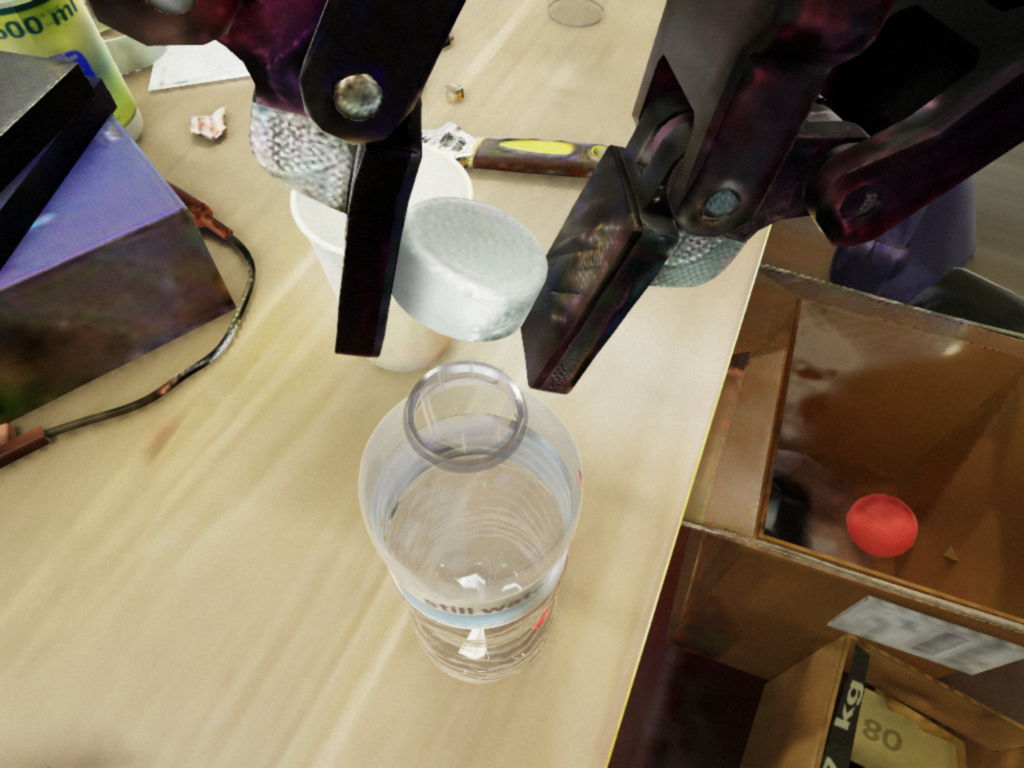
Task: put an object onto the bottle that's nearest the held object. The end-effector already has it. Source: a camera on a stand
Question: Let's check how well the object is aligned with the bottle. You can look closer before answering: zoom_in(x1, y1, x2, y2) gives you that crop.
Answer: zoom_in(260, 170, 600, 510)
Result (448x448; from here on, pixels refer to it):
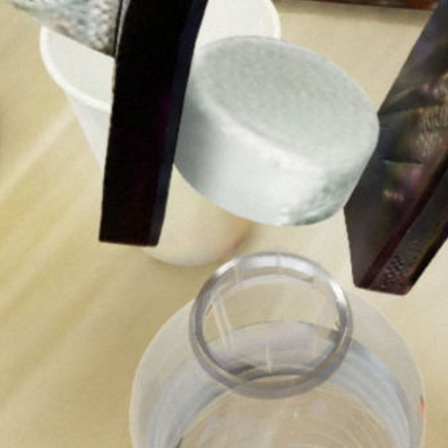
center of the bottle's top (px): (273, 295)
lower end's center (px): (261, 156)
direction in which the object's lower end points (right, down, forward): [-0.32, 0.66, 0.68]
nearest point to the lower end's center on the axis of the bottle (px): (264, 146)
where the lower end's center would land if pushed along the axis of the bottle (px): (271, 304)

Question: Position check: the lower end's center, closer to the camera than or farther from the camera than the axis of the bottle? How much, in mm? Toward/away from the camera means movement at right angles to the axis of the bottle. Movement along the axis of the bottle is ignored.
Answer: closer, 2 mm

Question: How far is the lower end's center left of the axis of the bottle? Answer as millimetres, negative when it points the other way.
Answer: 0

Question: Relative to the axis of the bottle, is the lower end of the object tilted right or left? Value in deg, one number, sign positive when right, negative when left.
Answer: -18

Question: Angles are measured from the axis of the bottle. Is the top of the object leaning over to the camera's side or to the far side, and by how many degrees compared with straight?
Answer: To the far side, 8 degrees.
